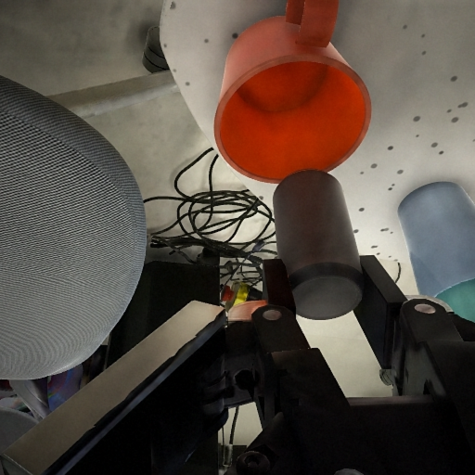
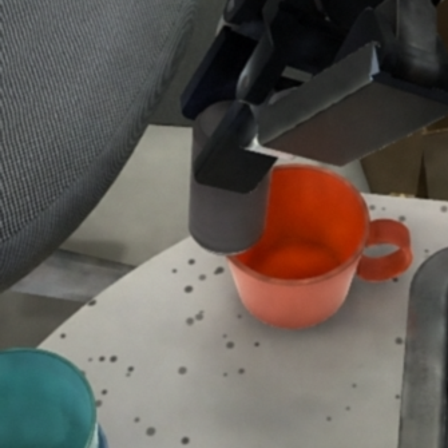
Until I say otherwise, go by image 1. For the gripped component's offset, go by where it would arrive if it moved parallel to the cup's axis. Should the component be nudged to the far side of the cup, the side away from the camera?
No
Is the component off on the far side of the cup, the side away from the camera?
Yes
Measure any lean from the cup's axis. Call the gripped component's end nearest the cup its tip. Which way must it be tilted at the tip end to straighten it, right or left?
left
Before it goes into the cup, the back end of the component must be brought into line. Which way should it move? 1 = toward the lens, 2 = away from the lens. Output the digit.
2
